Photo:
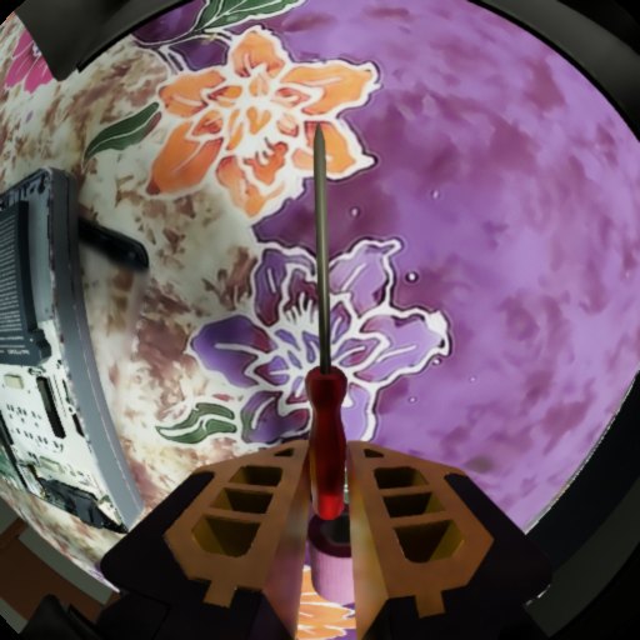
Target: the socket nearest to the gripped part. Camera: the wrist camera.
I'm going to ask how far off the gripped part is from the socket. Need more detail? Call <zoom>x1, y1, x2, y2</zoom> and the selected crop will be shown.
<zoom>230, 440, 380, 590</zoom>
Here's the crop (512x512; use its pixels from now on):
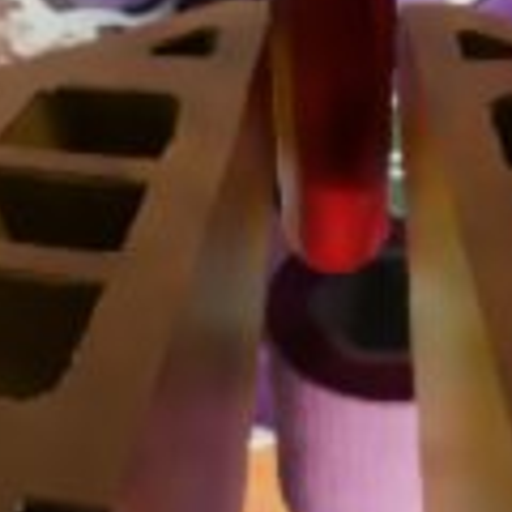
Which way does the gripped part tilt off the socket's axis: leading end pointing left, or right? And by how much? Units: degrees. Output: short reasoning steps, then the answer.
Leading end at [336, 248]
30 mm back along its center line: [332, 48]
If it were straight, that would be at [334, 31]
The difference has a component of 1.1 px left
At about 11.26 px/mm, that's 1.1 / 11.26 = 0.1 mm
Its tail end leans asin(0.1 / 30) = 0° that way
Answer: 0°
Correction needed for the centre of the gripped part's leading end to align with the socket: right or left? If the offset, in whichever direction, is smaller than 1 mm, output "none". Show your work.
Leading end at [336, 248], socket at [395, 302]
Gap along the axis ≈ 6.1 mm
Pushed straight in, it lands at [337, 282]
Its miss has a component of 58.8 px left
Scale that way ≈ 9.34 px/mm
Offset = 58.8 / 9.34 = 6.3 mm
Answer: right
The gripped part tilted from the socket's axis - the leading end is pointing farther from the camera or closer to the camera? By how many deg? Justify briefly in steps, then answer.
If it were straight, the gripped part would be seen about 42° from end-on
It's seen about 37° from end-on
Its tail end leans 42 - 37 = 5° closer to the camera, so its leading end points farther from the camera
Answer: 5° farther
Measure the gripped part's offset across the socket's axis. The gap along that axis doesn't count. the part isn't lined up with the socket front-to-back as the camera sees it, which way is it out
back, away from the camera
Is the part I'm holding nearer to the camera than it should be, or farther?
It's farther than it should be.
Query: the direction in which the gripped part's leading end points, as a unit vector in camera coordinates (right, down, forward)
[0.03, 0.96, 0.28]
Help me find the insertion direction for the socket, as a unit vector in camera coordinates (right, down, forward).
[0.02, 0.98, 0.20]
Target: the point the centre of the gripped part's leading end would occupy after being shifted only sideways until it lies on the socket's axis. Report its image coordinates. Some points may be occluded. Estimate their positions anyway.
[397, 268]
